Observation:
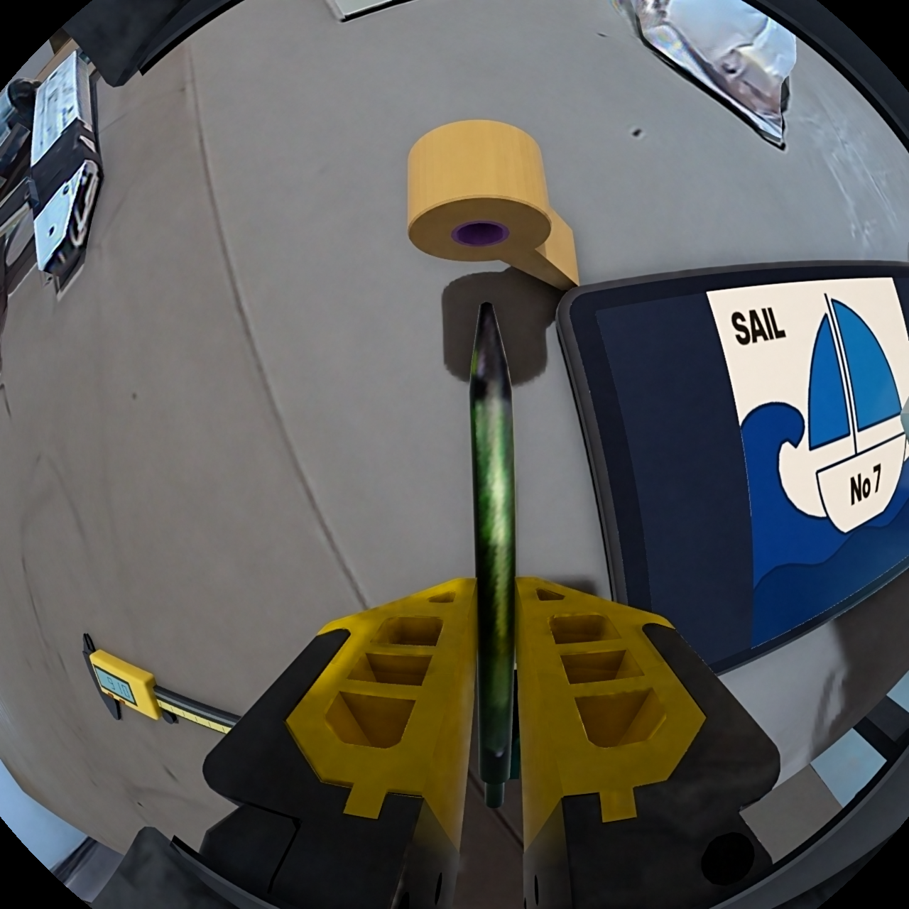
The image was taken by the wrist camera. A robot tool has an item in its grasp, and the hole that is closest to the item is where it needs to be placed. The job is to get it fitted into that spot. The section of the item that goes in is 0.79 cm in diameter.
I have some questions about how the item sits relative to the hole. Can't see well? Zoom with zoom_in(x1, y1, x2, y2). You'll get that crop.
zoom_in(340, 160, 630, 450)
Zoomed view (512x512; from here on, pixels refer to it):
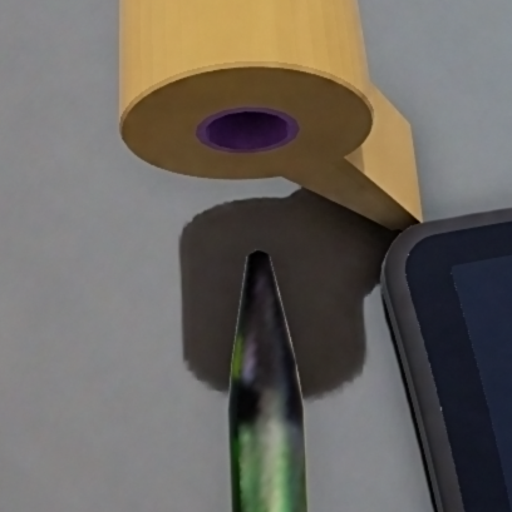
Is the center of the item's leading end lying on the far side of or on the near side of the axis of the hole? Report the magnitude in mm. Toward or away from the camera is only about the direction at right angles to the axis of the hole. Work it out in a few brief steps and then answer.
Leading end at (257, 248), hole at (247, 131)
Gap along the axis ≈ 19.0 mm
Pushed straight in, it lands at (249, 121)
Its miss has a component of 10.2 px to the near side
Scale that way ≈ 3.28 px/mm
Offset = 10.2 / 3.28 = 3.1 mm
Final answer: Near side, 3.1 mm
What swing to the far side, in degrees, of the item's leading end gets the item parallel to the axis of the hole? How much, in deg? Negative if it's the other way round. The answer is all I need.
0
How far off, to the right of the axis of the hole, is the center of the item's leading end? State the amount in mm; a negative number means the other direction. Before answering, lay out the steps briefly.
Leading end at (257, 248), hole at (247, 131)
Gap along the axis ≈ 19.0 mm
Pushed straight in, it lands at (249, 121)
Its miss has a component of 2.6 px right
Scale that way ≈ 7.32 px/mm
Offset = 2.6 / 7.32 = 0.4 mm
Final answer: +0.4
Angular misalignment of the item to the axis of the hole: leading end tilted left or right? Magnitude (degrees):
0°
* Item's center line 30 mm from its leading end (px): (269, 481)
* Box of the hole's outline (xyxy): [205, 111, 289, 149]
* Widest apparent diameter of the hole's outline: 84 px
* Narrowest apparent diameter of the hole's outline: 37 px
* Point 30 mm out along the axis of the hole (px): (259, 335)
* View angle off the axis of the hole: 62°
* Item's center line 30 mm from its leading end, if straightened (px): (268, 481)
